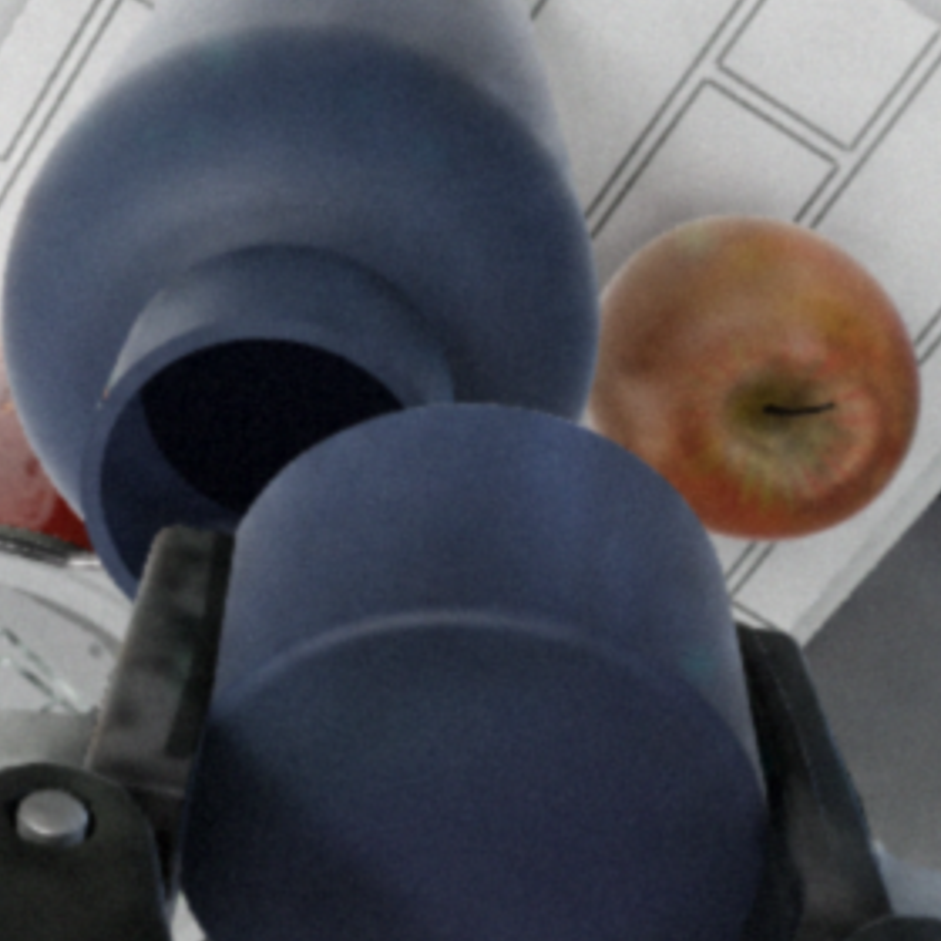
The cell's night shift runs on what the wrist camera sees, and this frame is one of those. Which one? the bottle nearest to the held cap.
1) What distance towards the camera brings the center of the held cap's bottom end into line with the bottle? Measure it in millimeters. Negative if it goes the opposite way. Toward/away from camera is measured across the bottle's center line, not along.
-1.5
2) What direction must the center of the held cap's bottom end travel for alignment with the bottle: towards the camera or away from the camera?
Away
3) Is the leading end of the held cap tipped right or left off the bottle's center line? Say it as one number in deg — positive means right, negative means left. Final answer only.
2
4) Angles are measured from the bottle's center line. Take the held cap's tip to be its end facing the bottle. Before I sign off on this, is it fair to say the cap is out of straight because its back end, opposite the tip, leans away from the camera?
Yes
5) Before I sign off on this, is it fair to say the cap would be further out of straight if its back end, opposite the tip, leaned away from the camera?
Yes
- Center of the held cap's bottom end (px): (471, 617)
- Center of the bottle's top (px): (266, 494)
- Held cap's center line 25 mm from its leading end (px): (465, 829)
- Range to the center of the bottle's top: 17.7 cm
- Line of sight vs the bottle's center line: 27°
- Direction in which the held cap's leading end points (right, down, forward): [0.09, -0.43, 0.90]
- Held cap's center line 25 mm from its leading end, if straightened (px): (479, 797)
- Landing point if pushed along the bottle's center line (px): (466, 496)
